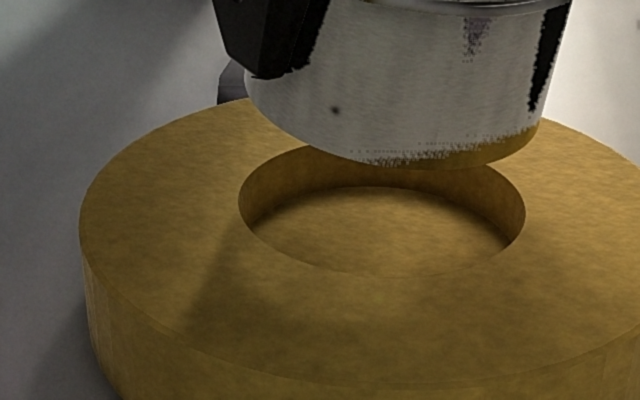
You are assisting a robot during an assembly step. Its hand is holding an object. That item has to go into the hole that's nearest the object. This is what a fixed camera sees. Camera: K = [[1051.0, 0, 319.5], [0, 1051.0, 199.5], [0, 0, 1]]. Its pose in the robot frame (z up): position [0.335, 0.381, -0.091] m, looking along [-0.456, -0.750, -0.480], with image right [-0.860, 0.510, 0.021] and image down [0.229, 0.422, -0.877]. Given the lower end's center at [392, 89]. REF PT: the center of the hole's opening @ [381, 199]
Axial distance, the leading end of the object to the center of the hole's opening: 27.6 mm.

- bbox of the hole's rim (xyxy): [238, 138, 525, 276]
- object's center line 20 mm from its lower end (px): [407, 5]
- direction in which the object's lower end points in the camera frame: [-0.12, 0.82, 0.56]
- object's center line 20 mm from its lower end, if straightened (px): [397, 1]
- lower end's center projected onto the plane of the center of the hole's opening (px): [386, 199]
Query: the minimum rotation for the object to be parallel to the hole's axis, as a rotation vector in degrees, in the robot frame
[8, 2, 0]
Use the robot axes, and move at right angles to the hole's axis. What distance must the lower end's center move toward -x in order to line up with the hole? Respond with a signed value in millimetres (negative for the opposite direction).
-1
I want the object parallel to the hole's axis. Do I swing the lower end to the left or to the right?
right
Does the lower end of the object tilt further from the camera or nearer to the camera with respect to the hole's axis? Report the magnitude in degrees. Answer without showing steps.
further, 5 degrees
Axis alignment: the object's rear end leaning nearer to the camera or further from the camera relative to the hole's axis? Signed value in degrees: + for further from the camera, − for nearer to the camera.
-5
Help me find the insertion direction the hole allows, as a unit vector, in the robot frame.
[0.00, 0.00, -1.00]
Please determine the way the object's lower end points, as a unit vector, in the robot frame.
[0.03, -0.13, -0.99]
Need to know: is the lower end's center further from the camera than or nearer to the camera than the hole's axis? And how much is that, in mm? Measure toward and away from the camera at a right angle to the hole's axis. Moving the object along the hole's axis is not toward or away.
0 mm
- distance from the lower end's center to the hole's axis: 1 mm
